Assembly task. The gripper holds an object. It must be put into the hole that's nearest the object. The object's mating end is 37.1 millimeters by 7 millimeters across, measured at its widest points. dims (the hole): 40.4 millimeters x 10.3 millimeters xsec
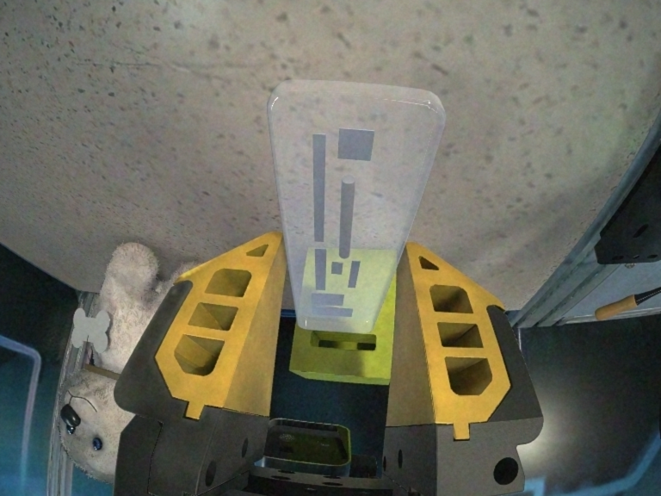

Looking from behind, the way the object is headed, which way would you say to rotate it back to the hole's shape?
Clockwise.
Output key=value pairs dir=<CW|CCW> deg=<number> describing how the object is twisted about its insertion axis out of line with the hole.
dir=CCW deg=3
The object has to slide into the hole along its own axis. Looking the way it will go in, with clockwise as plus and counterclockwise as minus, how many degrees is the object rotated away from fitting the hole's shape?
-3°
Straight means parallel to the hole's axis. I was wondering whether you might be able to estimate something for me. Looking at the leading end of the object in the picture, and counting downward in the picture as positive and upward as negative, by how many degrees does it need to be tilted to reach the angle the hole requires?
-6°
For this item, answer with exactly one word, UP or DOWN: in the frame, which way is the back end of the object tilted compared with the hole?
UP
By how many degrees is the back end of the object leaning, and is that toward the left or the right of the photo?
9°, toward the right.
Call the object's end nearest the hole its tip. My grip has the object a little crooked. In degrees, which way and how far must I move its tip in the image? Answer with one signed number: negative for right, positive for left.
-9°
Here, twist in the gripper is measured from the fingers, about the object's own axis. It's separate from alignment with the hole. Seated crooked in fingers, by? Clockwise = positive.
-2°
